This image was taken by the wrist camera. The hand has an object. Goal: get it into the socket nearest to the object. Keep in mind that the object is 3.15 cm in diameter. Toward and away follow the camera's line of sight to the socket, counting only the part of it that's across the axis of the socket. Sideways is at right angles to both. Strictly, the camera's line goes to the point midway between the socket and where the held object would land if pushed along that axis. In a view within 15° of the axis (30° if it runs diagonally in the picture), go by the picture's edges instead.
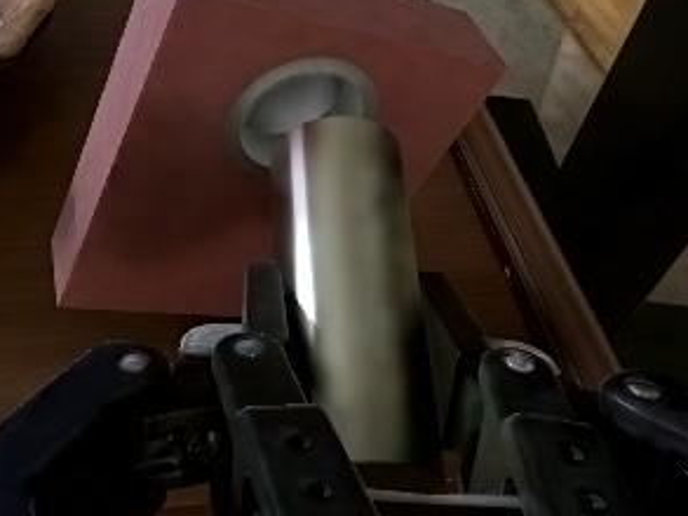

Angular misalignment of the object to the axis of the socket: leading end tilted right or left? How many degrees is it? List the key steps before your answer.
Leading end at (335, 158)
50 mm back along its center line: (349, 349)
If it were straight, that would be at (411, 327)
The difference has a component of 65.2 px left
At about 4.9 px/mm, that's 65.2 / 4.9 = 13.3 mm
Its rear end leans asin(13.3 / 50) = 15° that way, so its leading end points right
So: 15 degrees right
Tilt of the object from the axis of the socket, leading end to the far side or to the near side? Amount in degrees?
3 degrees to the near side
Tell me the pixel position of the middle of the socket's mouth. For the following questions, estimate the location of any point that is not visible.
(301, 123)
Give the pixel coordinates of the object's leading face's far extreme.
(350, 193)
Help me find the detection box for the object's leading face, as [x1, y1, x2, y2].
[270, 116, 400, 195]
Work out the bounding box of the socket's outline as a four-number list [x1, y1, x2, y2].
[240, 71, 362, 169]
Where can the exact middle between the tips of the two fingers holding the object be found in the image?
(340, 302)
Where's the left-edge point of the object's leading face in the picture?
(273, 171)
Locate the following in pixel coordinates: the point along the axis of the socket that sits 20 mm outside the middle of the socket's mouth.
(325, 177)
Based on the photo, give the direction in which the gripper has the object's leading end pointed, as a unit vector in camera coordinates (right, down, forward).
[0.01, -0.84, 0.55]
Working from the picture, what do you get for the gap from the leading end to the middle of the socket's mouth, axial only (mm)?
15.3
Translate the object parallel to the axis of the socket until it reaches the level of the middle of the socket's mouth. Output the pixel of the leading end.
(316, 118)
